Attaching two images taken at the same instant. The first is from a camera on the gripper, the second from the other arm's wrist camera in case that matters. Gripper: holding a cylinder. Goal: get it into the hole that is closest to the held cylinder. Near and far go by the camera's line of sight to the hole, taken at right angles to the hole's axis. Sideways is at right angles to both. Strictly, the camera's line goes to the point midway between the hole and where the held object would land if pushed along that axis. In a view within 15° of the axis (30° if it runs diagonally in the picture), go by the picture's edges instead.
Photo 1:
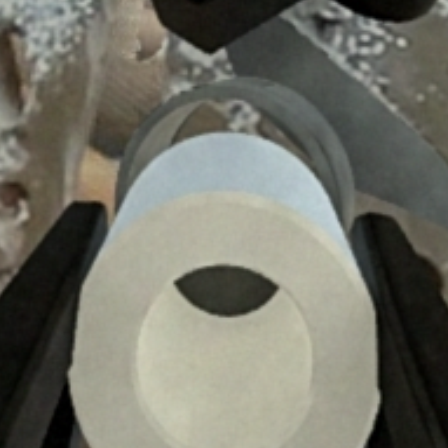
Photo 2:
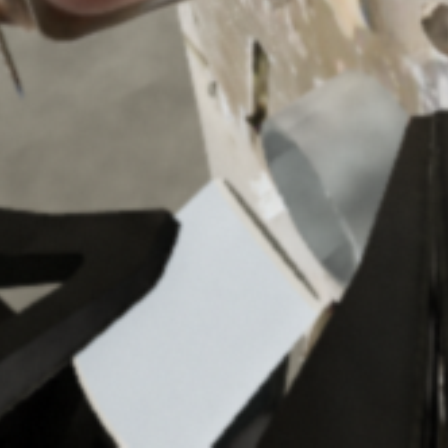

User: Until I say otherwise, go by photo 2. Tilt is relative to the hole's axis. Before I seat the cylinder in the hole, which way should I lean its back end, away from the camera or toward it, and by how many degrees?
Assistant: Toward the camera, by 11.4 degrees.
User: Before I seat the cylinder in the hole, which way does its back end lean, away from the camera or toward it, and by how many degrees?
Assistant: Away from the camera, by 11.4 degrees.
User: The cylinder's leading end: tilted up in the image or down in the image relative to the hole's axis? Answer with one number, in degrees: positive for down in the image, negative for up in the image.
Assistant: -10.2
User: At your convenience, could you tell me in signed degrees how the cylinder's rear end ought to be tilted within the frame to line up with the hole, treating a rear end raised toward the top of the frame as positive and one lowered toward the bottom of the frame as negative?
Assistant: +10.2°
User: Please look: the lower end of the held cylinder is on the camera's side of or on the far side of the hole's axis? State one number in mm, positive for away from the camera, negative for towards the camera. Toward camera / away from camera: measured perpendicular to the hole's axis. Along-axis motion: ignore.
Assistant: 5
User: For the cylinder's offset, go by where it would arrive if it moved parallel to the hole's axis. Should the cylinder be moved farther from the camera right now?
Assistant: No
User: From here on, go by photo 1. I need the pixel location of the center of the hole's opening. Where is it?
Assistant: (221, 207)
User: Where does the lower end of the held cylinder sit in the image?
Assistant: (227, 246)
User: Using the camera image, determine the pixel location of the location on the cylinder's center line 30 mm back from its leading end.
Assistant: (224, 350)
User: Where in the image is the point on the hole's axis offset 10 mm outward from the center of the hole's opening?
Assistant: (204, 222)
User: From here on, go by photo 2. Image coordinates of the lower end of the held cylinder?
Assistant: (270, 237)
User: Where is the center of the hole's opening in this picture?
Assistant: (305, 203)
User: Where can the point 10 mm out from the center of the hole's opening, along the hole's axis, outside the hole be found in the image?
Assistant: (263, 236)
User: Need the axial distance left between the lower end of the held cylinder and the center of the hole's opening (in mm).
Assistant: 8 mm
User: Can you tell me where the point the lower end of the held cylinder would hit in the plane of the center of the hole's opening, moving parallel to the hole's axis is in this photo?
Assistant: (303, 211)
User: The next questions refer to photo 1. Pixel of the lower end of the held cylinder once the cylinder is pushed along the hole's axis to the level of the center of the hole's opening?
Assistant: (240, 232)
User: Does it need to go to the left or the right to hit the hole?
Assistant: left
